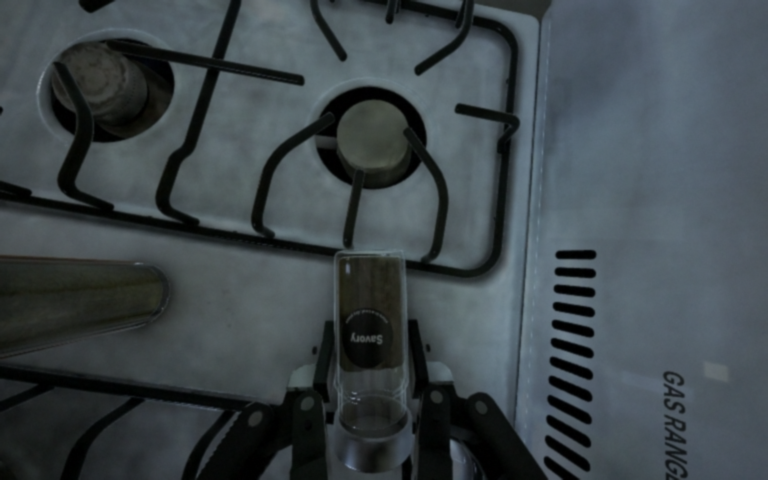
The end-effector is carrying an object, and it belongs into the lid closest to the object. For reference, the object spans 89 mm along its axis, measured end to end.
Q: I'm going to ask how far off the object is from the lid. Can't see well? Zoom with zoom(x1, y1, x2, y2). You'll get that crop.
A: zoom(240, 190, 510, 460)
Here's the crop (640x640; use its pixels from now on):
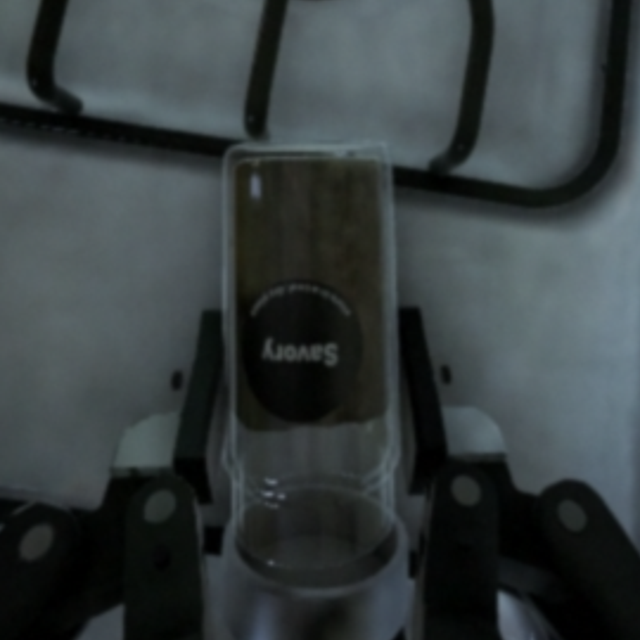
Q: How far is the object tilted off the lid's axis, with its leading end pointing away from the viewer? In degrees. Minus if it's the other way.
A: +2
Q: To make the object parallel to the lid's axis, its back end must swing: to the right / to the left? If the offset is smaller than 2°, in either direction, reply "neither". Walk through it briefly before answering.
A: Leading end at (314, 512)
50 mm back along its center line: (310, 299)
If it were straight, that would be at (322, 298)
The difference has a component of 11.6 px to the left
At about 3.92 px/mm, that's 11.6 / 3.92 = 3.0 mm
Its back end leans asin(3.0 / 50) = 3° that way, so its leading end points to the right
Final answer: right
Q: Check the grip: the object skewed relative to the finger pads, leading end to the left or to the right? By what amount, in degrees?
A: 1° right
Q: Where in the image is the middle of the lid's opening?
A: (316, 530)
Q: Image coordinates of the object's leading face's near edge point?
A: (311, 570)
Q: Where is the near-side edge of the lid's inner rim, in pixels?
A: (314, 587)
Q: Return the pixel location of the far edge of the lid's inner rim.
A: (318, 487)
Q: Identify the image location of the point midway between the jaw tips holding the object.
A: (311, 321)
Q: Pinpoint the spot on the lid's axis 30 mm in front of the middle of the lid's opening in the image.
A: (321, 399)
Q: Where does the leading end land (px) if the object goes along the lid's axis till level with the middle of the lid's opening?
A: (313, 534)
